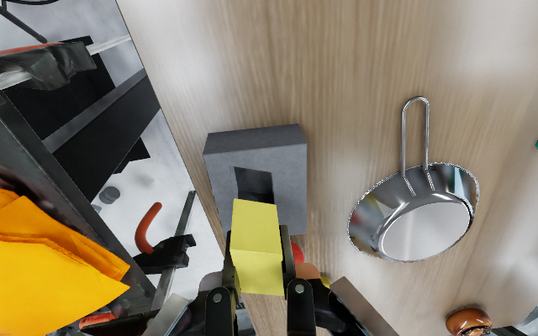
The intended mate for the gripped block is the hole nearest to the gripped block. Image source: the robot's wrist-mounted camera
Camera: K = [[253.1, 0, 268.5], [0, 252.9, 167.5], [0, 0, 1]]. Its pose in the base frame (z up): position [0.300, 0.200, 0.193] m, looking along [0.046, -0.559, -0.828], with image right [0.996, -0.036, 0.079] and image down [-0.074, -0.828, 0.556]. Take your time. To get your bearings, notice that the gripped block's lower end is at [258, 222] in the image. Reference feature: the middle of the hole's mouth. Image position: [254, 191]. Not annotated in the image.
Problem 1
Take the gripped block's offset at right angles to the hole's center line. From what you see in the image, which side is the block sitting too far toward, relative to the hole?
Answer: The right
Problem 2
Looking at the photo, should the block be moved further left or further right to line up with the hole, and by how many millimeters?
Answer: Further left, 1.8 mm
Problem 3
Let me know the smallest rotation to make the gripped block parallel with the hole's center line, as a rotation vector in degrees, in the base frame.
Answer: [0, 1, 0]
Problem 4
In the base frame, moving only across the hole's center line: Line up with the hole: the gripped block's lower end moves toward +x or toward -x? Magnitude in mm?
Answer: 1.6 mm -x
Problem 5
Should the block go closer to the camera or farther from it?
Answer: Closer
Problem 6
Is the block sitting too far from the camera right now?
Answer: Yes
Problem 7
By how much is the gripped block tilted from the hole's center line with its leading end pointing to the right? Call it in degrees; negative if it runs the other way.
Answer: 1
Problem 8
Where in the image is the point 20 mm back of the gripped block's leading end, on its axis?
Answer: [259, 245]
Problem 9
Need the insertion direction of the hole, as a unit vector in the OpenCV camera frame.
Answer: [-0.08, -0.56, 0.83]
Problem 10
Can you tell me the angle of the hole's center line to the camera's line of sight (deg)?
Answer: 39
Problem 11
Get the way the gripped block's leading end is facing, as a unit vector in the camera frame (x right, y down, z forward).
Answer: [-0.06, -0.55, 0.83]
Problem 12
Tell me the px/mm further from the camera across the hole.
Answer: 1.0
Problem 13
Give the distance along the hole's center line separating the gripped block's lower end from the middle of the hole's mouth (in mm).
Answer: 23.5
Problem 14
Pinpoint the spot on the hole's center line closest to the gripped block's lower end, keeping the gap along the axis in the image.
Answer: [255, 214]
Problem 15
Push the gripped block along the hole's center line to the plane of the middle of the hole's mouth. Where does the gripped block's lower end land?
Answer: [256, 200]
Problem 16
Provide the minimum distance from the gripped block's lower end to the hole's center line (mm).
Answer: 8.3
